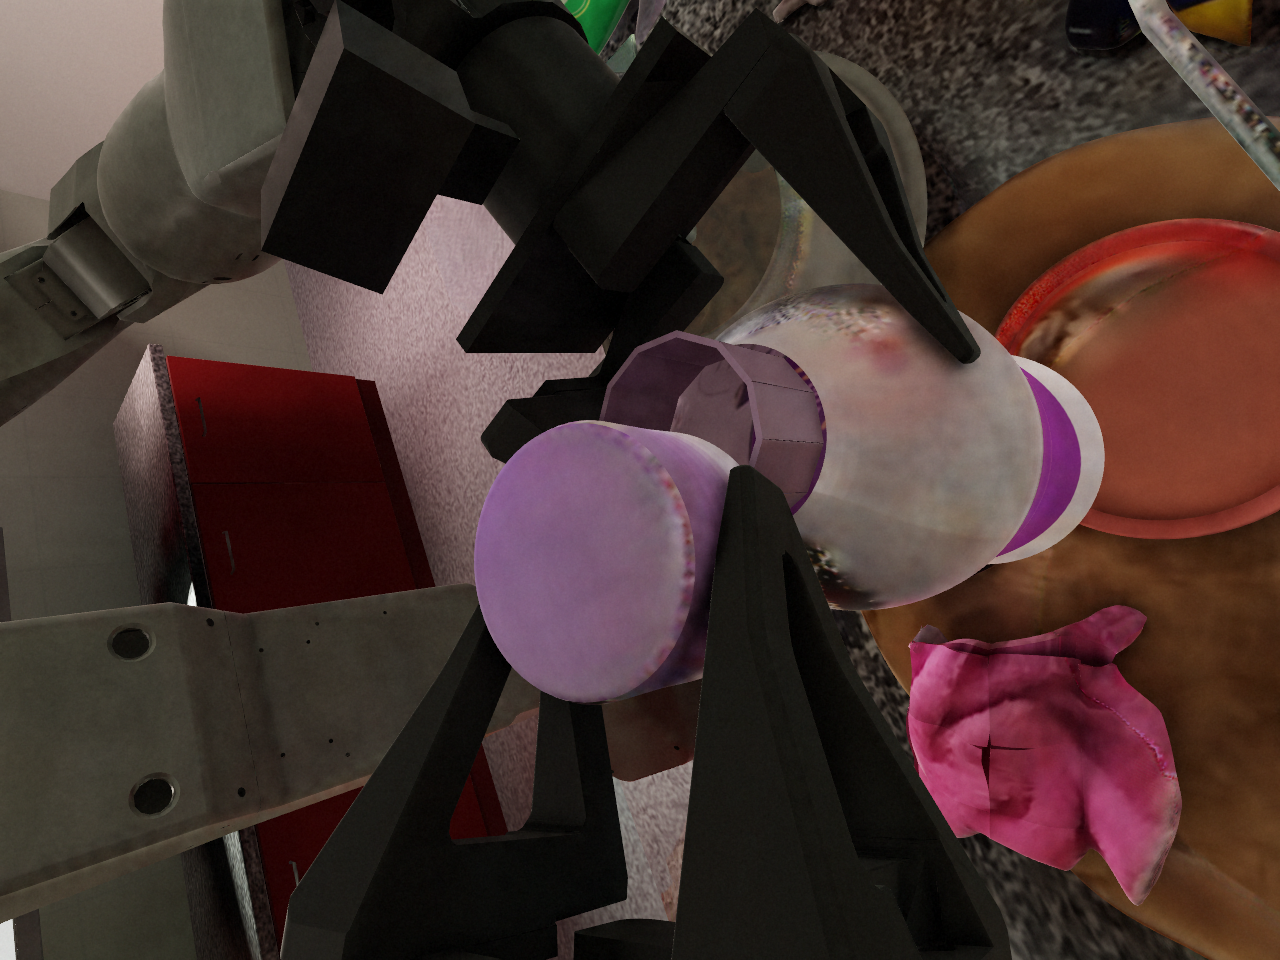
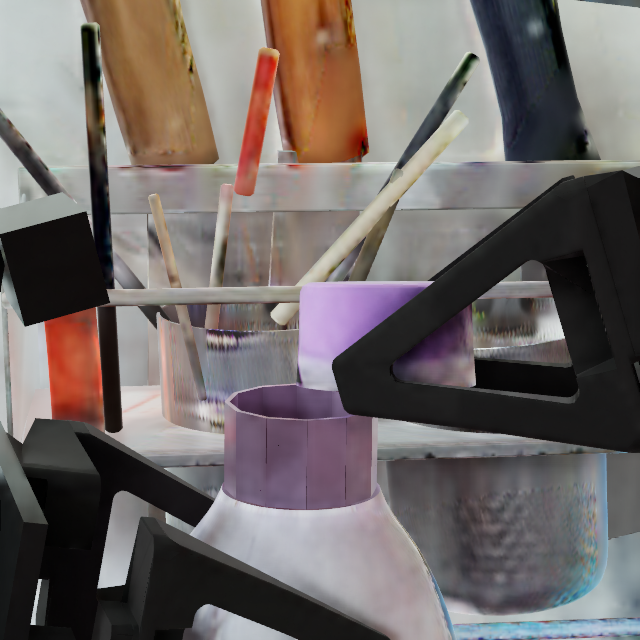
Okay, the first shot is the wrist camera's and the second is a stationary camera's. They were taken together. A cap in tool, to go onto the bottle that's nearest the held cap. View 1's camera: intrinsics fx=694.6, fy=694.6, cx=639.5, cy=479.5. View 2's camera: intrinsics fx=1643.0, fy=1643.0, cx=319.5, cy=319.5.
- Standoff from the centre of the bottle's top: 6.2 mm
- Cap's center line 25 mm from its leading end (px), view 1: [581, 560]
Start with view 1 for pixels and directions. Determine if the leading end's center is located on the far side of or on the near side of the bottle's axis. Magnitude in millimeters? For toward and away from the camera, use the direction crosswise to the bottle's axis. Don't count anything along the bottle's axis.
Near side, 0.6 mm
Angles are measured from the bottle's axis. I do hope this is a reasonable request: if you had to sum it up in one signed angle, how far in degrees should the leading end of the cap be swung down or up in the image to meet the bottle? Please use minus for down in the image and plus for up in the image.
+4°
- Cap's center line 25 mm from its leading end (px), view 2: [385, 294]
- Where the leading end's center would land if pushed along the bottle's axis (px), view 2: [385, 408]
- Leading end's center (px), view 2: [385, 386]
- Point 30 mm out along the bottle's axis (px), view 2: [302, 294]
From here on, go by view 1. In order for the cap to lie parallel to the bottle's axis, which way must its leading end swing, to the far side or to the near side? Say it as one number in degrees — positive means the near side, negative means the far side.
8
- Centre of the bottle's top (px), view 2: [302, 400]
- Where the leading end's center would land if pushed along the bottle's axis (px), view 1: [678, 553]
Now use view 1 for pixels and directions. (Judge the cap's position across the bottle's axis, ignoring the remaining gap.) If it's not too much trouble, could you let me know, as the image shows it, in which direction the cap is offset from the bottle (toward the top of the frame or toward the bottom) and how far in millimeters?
Toward the bottom of the frame, 24.0 mm
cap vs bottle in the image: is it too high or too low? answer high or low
low
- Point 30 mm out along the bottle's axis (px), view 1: [564, 428]
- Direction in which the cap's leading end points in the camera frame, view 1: [0.54, 0.06, 0.84]
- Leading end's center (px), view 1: [658, 555]
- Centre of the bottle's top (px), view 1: [671, 435]
